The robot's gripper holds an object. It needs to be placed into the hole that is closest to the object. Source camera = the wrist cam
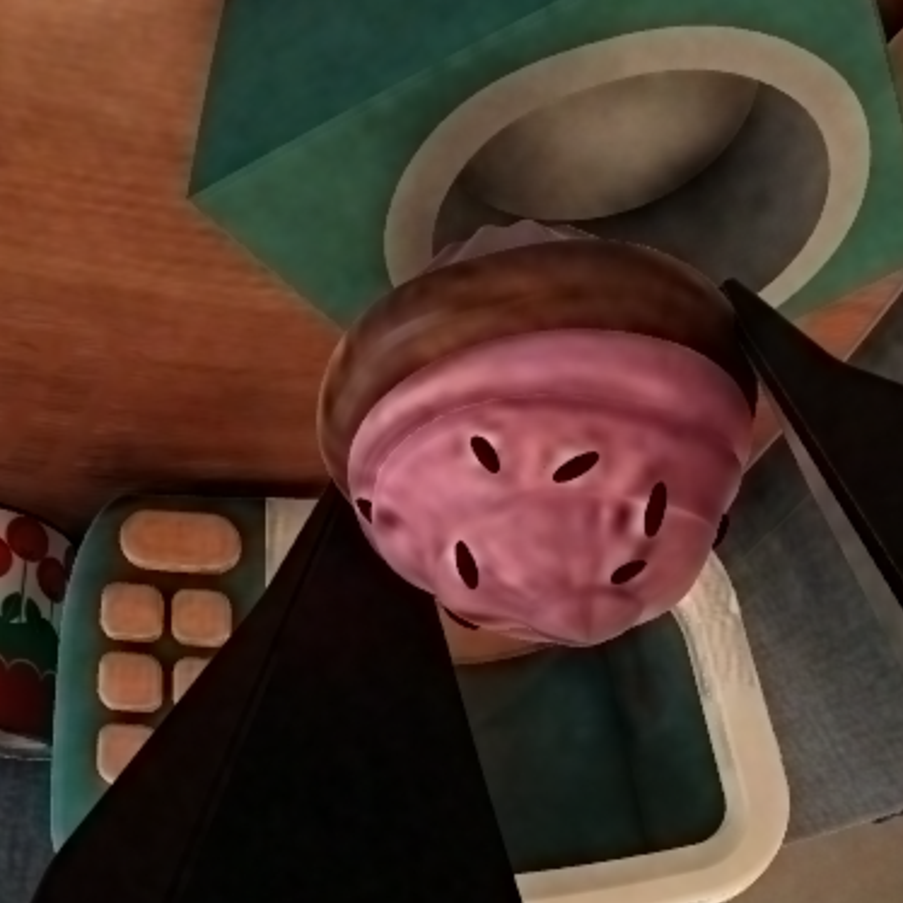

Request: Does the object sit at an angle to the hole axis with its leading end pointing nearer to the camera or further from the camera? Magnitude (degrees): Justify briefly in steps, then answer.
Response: If it were straight, the object would be seen about 52° from end-on
It's seen about 41° from end-on
Its back end leans 52 - 41 = 11° nearer to the camera, so its leading end points further from the camera
Answer: Further, 11 deg

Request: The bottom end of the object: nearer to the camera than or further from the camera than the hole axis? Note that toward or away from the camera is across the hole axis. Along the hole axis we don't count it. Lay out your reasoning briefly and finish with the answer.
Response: Leading end at (516, 295), hole at (639, 231)
Gap along the axis ≈ 4.5 mm
Pushed straight in, it lands at (512, 270)
Its miss has a component of 6.6 px further from the camera
Scale that way ≈ 4.54 px/mm
Offset = 6.6 / 4.54 = 1.5 mm
Answer: Further
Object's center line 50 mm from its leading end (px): (582, 615)
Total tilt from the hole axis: 11 deg
